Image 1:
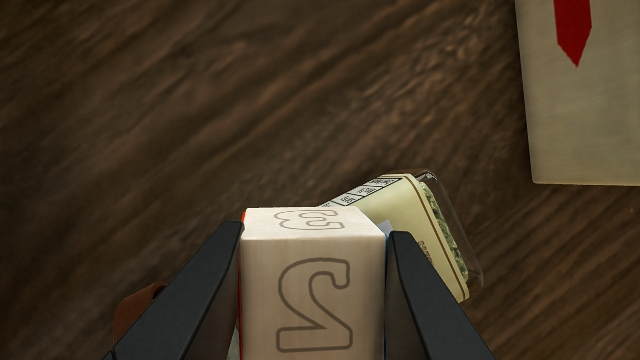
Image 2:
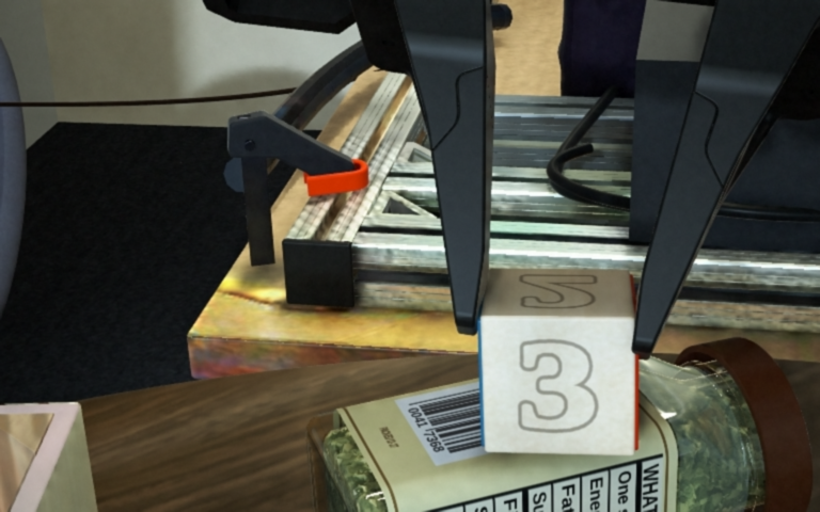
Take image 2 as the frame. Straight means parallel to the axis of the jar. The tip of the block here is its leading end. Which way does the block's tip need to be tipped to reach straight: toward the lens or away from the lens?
Away from the lens, by 6.9°.
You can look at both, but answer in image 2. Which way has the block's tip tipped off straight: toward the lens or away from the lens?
Toward the lens, by 6.9°.
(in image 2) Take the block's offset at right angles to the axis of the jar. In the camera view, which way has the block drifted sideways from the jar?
To the right
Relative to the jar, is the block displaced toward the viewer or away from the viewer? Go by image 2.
Toward the viewer
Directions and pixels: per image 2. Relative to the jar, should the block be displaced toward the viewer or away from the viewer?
Away from the viewer
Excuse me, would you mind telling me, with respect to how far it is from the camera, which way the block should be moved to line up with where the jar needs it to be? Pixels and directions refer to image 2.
Farther from the camera
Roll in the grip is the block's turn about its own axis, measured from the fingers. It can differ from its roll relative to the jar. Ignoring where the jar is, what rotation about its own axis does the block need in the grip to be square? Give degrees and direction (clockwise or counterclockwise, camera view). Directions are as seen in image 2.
3.5° clockwise
